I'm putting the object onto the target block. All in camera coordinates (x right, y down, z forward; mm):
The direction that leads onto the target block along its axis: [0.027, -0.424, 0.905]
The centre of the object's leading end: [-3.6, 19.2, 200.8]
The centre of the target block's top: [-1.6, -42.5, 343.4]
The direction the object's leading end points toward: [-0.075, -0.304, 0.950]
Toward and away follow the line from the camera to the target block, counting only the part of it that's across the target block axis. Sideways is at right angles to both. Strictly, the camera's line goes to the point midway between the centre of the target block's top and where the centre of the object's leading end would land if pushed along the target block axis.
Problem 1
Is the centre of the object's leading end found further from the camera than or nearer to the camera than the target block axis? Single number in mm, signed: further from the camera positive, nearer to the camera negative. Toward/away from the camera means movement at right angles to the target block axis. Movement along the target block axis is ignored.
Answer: -5

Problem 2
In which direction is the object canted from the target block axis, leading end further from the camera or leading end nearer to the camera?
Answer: Further

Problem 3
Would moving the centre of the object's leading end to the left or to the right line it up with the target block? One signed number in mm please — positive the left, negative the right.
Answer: 2

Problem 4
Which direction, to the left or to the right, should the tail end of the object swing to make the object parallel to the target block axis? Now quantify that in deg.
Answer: Left, 5°
